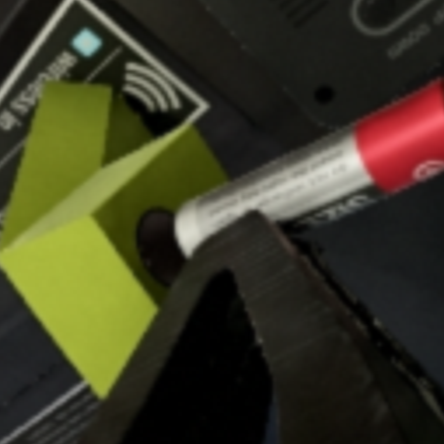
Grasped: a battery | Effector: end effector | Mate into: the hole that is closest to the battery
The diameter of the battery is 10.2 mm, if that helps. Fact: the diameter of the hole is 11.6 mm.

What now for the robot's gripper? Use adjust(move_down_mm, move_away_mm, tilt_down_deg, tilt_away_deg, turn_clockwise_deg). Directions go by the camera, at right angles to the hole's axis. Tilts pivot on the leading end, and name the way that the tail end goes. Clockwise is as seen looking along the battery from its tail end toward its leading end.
adjust(0.0, 3.0, 0, -2, 0)
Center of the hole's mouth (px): (168, 248)
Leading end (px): (198, 236)
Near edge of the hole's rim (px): (144, 257)
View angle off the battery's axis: 52.9°
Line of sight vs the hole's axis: 48.8°
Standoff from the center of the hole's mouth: 8.7 mm
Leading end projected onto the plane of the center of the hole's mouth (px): (156, 253)
